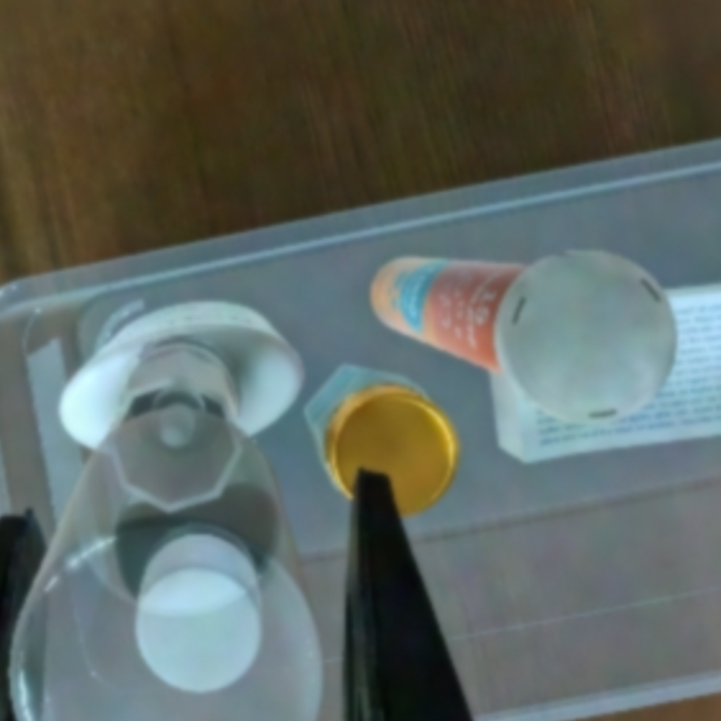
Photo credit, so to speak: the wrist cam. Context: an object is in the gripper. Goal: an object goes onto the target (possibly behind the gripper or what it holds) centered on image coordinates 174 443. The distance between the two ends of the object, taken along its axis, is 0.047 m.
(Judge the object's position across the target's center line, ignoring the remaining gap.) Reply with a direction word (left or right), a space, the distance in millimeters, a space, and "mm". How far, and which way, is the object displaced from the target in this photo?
right 1.7 mm

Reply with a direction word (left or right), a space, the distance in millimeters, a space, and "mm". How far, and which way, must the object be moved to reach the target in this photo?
left 1.7 mm

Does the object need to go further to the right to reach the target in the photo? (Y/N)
N

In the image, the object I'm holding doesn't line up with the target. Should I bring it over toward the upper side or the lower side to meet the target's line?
upper
